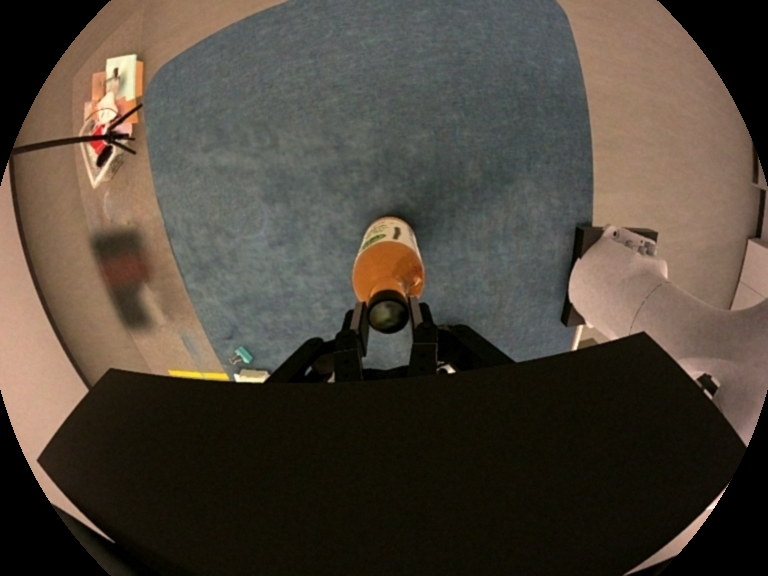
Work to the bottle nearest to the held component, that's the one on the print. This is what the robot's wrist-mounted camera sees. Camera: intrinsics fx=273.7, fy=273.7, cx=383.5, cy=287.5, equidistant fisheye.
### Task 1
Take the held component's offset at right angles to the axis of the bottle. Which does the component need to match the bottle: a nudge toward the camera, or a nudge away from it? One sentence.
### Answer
It needs a nudge toward the camera.
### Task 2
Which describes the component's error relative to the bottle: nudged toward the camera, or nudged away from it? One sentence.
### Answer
It's nudged away from the camera.
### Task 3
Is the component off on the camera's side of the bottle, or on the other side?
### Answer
the other side
